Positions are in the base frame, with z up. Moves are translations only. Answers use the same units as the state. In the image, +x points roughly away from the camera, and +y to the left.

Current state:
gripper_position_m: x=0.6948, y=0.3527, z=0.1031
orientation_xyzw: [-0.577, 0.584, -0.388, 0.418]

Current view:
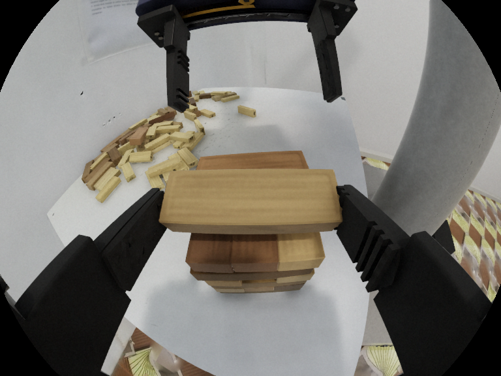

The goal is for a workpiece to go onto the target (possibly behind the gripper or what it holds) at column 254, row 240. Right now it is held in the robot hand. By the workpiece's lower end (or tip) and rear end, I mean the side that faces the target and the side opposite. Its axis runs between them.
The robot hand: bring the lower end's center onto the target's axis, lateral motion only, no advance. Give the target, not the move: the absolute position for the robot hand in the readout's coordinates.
x=0.6903, y=0.3525, z=0.1031

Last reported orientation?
[-0.577, 0.584, -0.388, 0.418]
